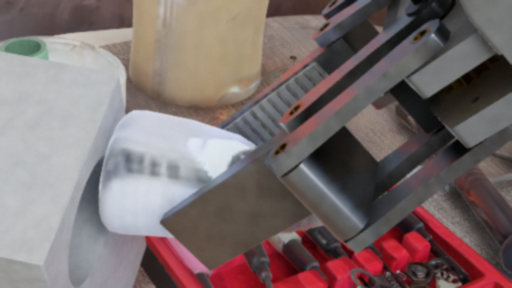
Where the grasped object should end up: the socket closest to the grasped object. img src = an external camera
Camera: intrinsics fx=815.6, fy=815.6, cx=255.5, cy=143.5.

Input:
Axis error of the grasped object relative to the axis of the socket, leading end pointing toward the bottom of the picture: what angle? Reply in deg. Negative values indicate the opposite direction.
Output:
1

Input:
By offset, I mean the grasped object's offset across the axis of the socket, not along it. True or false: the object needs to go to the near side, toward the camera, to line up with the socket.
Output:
True

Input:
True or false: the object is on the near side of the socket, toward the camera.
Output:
False

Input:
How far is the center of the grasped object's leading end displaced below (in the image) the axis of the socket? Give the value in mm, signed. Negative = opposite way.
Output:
-18

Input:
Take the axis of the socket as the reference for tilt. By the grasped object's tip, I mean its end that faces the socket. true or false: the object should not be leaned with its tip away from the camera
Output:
true

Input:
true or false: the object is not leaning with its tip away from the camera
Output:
false
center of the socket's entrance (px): (93, 219)
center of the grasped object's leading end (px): (118, 169)
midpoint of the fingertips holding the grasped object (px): (211, 196)
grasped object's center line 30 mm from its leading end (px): (203, 184)
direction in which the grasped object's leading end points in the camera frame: [-0.98, -0.16, 0.12]
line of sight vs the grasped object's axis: 74°
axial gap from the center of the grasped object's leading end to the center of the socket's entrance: 1 mm
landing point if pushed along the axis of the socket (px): (114, 168)
